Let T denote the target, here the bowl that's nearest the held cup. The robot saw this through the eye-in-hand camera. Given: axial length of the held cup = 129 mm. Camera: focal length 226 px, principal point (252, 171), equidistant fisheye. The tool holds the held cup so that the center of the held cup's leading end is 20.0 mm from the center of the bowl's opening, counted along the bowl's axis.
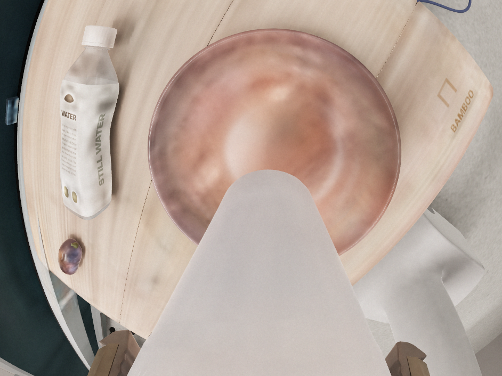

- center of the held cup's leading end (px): (268, 206)
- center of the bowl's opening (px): (271, 173)
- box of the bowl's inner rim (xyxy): [150, 33, 397, 270]
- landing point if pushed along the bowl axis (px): (269, 193)
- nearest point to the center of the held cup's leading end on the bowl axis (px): (269, 183)

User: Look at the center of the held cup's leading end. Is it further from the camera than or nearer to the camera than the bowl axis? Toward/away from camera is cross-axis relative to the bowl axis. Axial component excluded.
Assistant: further

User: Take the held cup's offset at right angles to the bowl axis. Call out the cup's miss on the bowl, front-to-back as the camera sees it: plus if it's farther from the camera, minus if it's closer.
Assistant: +17 mm

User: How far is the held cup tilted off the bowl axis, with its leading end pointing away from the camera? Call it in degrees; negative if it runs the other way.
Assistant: -11

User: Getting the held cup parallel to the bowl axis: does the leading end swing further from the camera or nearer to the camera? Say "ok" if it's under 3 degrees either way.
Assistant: further

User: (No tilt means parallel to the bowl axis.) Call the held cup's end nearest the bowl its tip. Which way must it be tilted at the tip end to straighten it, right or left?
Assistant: right

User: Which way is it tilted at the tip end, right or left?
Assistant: left
